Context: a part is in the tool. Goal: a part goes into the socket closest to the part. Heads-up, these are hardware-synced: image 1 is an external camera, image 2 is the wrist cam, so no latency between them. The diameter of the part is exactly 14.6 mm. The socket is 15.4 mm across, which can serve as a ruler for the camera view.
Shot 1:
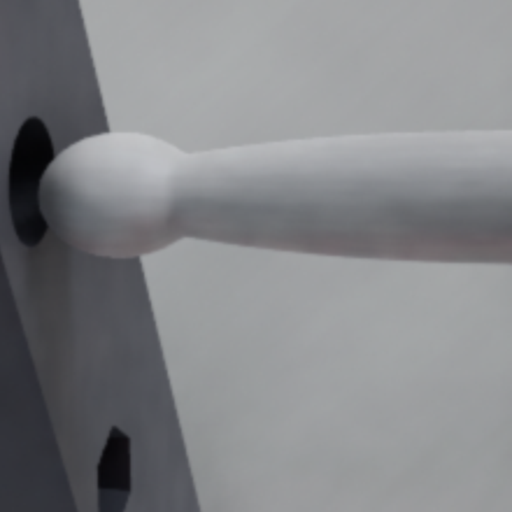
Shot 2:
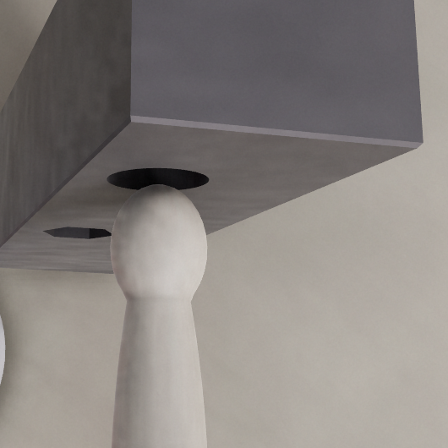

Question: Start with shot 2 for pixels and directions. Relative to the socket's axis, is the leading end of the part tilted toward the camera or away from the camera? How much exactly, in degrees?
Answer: 0 degrees

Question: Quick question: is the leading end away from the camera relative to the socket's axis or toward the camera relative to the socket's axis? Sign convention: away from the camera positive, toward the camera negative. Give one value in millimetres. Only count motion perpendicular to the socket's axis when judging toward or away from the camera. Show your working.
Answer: Shot 2: leading end at (158, 185), socket at (157, 180)
Shot 1: leading end at (41, 194), socket at (32, 182)
Let g be the gap along the axis, d the offset away from shot 2's camera, and s the offset to the right in shot 2
s ≈ 0.1 mm
In shot 2 it looks 0.8 mm out along the axis: 0.97 g + 0.22 d = 0.8
In shot 1 it looks 1.5 mm across the axis (down is positive): 0.52 d - 0.85 s = 1.5
Solving: g = 0.1 mm, d = 3.0 mm
So: 3.0

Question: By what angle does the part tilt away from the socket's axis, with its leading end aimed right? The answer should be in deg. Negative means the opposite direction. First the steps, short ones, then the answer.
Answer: Leading end at (158, 185)
30 mm back along its center line: (158, 384)
If it were straight, that would be at (157, 384)
The difference has a component of 1.6 px right
At about 6.86 px/mm, that's 1.6 / 6.86 = 0.2 mm
Its tail end leans asin(0.2 / 30) = 0° that way
So: 0

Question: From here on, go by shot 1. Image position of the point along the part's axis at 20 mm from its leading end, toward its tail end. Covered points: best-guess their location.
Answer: (205, 195)

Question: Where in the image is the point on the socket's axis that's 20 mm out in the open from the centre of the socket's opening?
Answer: (198, 184)

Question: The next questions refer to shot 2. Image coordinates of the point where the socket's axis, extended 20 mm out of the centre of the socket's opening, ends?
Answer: (156, 313)

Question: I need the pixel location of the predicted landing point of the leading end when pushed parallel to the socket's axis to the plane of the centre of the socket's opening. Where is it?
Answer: (158, 184)

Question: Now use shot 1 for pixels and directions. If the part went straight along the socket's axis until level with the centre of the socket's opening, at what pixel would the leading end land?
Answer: (40, 194)
